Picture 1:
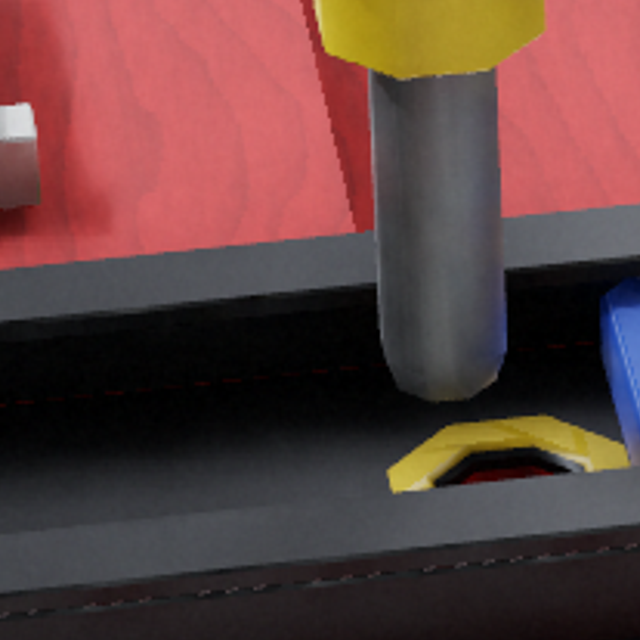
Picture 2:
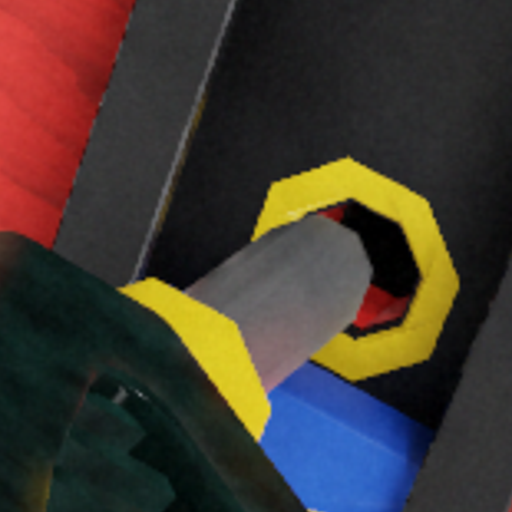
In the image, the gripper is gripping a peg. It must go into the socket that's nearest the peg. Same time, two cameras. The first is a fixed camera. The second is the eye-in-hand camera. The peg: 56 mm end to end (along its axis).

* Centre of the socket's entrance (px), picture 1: (512, 485)
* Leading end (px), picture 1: (445, 377)
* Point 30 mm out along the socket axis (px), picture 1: (498, 140)
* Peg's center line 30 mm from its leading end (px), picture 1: (430, 23)
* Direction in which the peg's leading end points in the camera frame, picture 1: [0.01, 0.86, 0.51]
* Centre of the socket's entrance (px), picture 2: (350, 270)
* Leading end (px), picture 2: (328, 261)
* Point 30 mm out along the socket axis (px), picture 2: (188, 390)
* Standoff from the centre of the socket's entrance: 9.7 mm
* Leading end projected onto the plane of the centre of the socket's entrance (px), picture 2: (376, 227)
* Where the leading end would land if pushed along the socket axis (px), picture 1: (450, 486)
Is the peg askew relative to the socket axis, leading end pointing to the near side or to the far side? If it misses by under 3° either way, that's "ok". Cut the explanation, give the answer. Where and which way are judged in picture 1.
ok
